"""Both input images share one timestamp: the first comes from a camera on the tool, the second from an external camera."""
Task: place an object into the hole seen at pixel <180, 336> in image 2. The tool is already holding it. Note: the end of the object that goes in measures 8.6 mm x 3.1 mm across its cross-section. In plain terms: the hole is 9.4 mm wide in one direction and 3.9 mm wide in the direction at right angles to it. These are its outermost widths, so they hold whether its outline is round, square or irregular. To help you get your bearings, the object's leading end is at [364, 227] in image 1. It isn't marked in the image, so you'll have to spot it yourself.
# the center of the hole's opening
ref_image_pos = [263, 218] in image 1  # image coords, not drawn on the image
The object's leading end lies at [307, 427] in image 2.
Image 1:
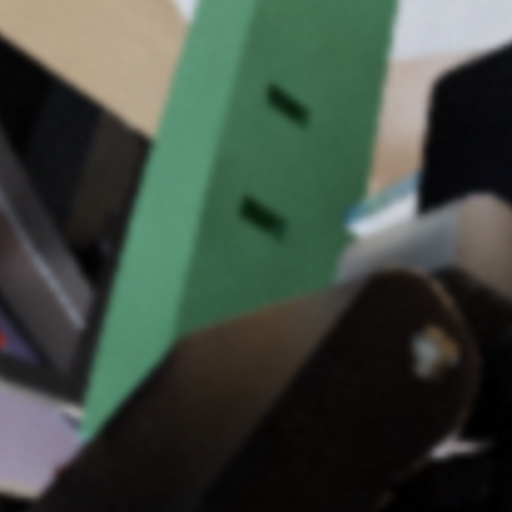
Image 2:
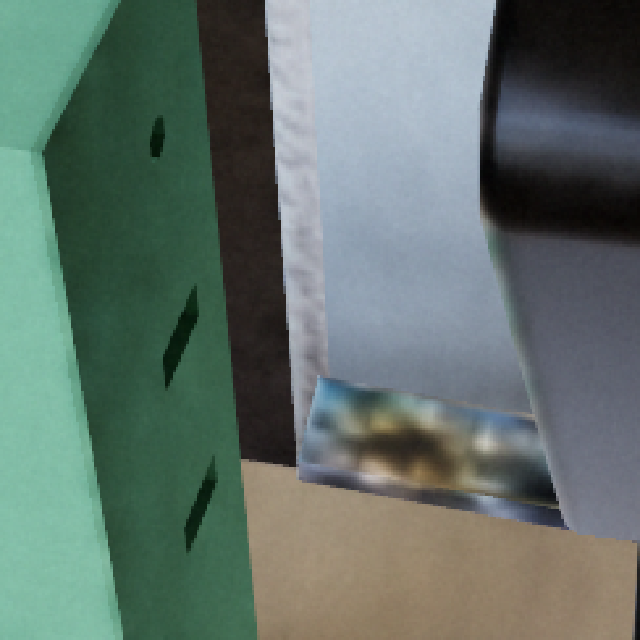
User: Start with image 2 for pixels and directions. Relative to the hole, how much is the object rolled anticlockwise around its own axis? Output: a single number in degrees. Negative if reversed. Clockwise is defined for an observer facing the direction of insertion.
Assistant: 10
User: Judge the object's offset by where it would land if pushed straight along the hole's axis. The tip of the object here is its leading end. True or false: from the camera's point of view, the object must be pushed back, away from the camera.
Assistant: True
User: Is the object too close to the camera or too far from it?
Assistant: Too close
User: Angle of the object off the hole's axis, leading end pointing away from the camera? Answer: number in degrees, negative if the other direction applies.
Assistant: -6
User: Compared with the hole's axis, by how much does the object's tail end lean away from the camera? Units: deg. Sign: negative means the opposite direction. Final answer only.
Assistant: 6
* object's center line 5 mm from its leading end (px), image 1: [388, 214]
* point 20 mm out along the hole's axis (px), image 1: [360, 183]
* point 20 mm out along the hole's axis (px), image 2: [413, 374]
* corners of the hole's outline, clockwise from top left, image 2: [195, 281], [199, 315], [166, 392], [162, 358]
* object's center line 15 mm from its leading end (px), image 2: [490, 462]
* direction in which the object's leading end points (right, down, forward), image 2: [-0.98, -0.18, 0.03]
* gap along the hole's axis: 0.0133 m
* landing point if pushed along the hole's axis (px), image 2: [149, 401]
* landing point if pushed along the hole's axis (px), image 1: [301, 248]
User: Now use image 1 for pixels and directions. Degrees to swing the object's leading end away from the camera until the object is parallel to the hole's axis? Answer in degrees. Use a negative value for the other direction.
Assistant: 1
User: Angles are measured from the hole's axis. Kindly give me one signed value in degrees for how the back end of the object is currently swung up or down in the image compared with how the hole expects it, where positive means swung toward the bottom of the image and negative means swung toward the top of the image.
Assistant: -6°
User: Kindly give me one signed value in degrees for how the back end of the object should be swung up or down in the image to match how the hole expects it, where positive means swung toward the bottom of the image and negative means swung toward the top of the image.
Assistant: +6°
